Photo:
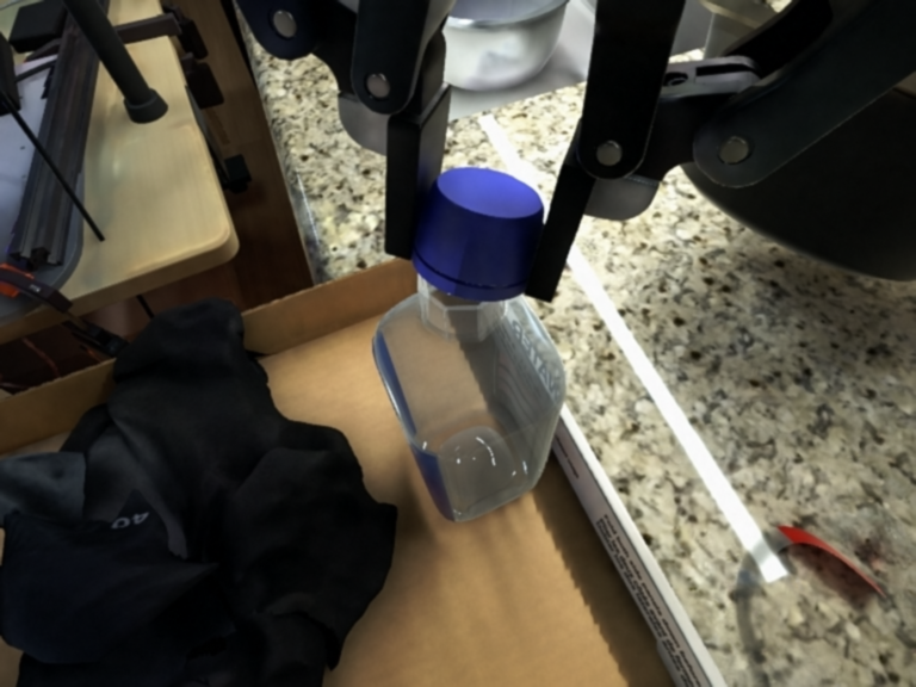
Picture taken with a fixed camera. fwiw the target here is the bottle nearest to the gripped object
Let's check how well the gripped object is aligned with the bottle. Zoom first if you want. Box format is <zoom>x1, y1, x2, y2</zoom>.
<zoom>380, 130, 630, 380</zoom>
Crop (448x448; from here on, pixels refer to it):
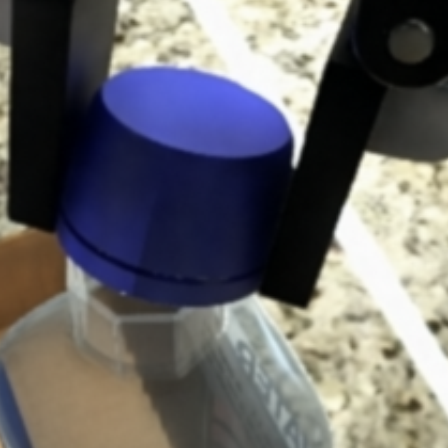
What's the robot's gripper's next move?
Tilt the gripped object's rear end 14 degrees to the left and 18 degrees nearer to the camera, pivoting on its lower end. Move the gripped object 2.9 mm to the left and 4.9 mm further from the camera. Then slide it straight on.
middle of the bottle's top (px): [145, 256]
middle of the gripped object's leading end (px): [164, 246]
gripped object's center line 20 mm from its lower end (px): [195, 119]
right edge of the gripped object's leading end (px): [270, 262]
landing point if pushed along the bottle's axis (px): [165, 281]
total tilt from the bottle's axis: 23 degrees
